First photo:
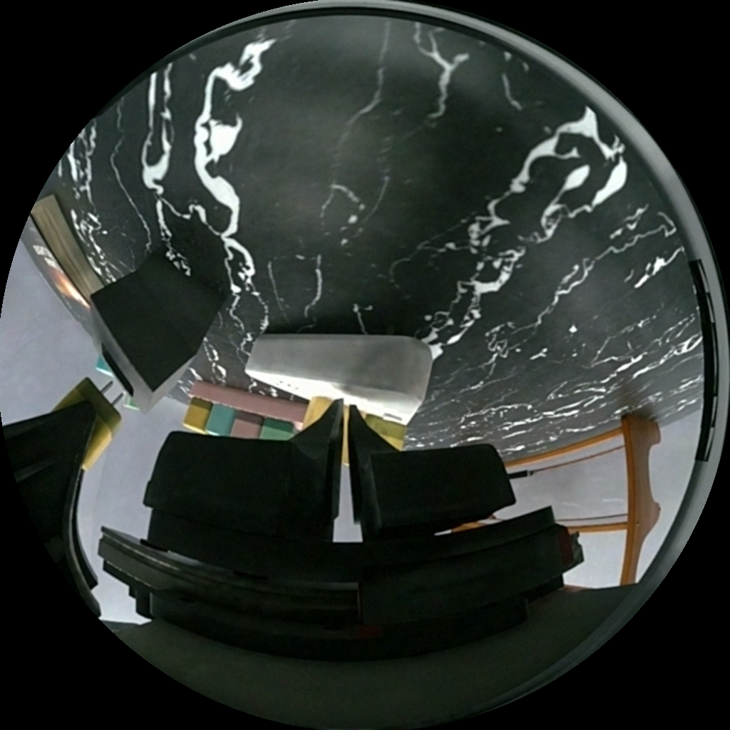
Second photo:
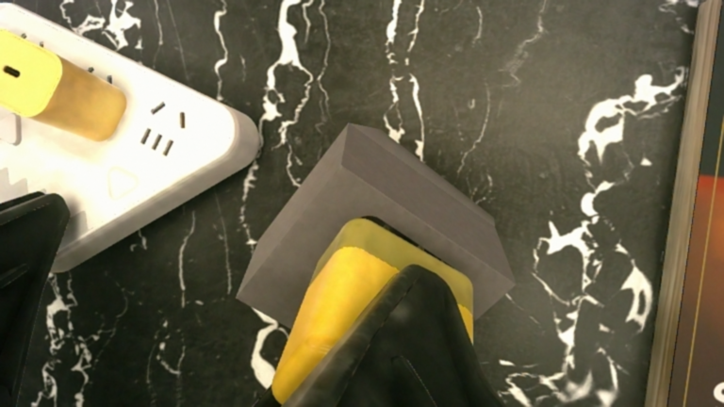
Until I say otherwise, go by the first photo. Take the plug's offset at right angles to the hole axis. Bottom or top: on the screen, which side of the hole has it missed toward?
bottom

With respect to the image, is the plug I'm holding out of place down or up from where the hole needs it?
down

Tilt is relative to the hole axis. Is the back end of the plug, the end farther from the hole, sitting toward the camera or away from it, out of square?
Toward the camera

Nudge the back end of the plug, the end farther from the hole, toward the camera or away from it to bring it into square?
Away from it

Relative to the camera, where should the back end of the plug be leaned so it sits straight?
Away from the camera

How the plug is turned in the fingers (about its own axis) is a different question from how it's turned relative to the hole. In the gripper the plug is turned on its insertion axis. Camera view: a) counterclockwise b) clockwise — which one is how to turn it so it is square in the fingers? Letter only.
b

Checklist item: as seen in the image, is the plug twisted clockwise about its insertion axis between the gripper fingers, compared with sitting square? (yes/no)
No

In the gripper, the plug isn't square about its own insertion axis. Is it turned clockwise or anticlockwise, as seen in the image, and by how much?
anticlockwise, 8°

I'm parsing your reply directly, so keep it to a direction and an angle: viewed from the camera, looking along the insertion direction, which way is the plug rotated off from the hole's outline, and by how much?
counterclockwise 6°

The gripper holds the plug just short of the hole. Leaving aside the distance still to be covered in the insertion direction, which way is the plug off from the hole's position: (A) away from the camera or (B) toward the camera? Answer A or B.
A

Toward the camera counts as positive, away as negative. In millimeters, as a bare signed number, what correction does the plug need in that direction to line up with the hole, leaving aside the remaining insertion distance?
12
